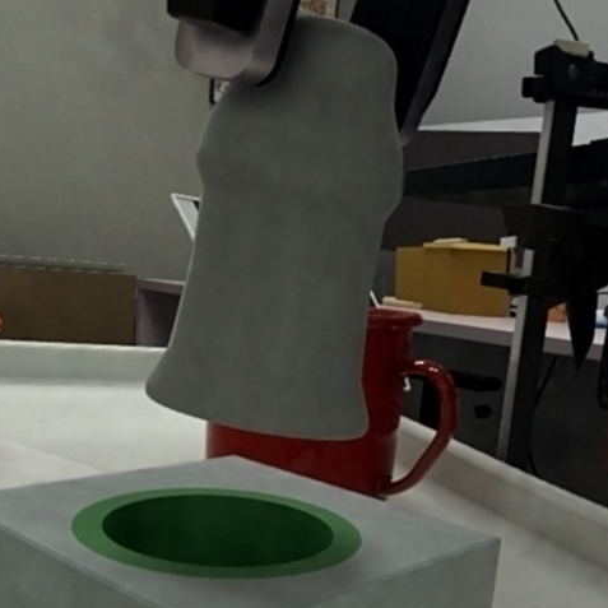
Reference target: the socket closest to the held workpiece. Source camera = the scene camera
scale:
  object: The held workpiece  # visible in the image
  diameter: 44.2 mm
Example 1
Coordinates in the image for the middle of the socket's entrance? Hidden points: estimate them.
(219, 526)
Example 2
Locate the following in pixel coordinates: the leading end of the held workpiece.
(256, 412)
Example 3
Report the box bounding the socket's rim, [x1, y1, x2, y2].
[101, 494, 333, 567]
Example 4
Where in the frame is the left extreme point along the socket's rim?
(103, 519)
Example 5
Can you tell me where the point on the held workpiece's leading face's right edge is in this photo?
(365, 431)
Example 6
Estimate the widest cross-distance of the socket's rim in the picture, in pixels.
232
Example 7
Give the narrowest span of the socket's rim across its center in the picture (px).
71
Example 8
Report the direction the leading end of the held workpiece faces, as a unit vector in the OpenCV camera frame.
[-0.19, 0.96, 0.19]
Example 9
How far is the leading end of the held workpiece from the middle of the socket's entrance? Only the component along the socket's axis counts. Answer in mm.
25 mm
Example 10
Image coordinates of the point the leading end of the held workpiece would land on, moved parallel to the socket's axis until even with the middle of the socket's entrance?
(247, 532)
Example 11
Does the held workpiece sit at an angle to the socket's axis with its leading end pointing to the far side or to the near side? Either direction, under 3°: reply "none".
none
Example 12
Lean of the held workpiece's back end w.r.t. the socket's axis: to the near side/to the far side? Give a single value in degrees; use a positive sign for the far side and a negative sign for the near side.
+1
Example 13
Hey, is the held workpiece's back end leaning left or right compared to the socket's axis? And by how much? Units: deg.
6° right
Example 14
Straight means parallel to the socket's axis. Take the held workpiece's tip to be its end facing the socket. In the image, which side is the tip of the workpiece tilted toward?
Left
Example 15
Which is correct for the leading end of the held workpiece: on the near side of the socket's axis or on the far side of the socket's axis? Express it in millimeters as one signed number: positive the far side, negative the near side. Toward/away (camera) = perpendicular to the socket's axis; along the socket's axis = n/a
-3
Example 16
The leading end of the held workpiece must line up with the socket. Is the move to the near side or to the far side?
Far side
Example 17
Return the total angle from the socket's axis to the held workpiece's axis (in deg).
6
